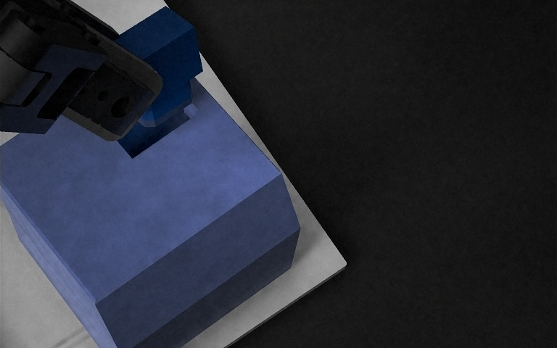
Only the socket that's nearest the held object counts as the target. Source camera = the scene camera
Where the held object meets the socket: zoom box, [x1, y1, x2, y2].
[50, 20, 260, 230]
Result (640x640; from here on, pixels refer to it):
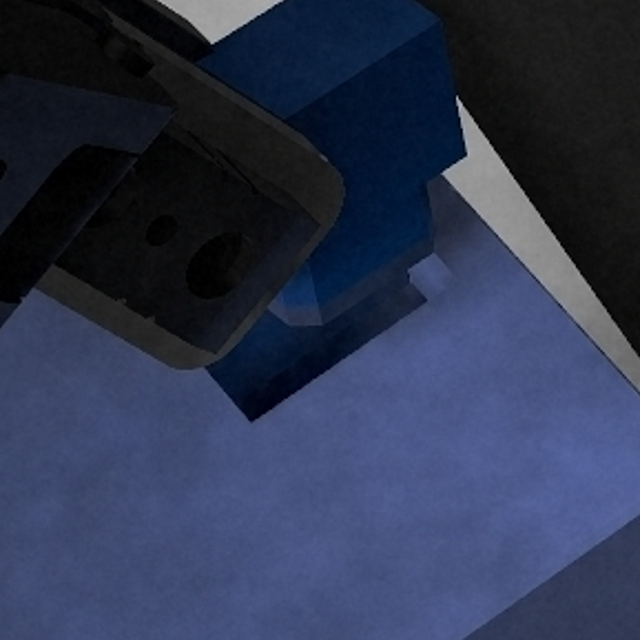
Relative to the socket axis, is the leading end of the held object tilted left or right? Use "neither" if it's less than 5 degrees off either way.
Left
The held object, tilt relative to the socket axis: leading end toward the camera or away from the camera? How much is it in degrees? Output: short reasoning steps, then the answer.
If it were straight, the held object would be seen about 37° from end-on
It's seen about 48° from end-on
Its rear end leans 48 - 37 = 11° away from the camera, so its leading end points toward the camera
Answer: Toward, 11 degrees
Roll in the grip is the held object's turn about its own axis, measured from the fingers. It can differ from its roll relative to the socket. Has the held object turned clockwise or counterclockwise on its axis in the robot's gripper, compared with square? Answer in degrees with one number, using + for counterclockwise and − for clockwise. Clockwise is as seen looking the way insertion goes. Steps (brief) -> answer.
Across its leading end, its midline runs from [276, 315] to [422, 220]
Square in the fingers, that would run from [270, 310] to [428, 225]
So it's rolled about 7° counterclockwise
Answer: 7
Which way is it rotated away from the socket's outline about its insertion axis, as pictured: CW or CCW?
CCW
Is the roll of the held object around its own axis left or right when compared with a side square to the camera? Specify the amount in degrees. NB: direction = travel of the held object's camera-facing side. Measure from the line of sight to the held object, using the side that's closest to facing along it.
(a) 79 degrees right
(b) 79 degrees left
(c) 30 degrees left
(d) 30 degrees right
d
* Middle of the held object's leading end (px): [349, 267]
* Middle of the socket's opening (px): [312, 302]
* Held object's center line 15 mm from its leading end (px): [322, 141]
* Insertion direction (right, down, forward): [0.19, 0.54, 0.82]
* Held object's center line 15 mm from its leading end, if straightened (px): [309, 169]
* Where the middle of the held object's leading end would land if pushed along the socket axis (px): [362, 298]
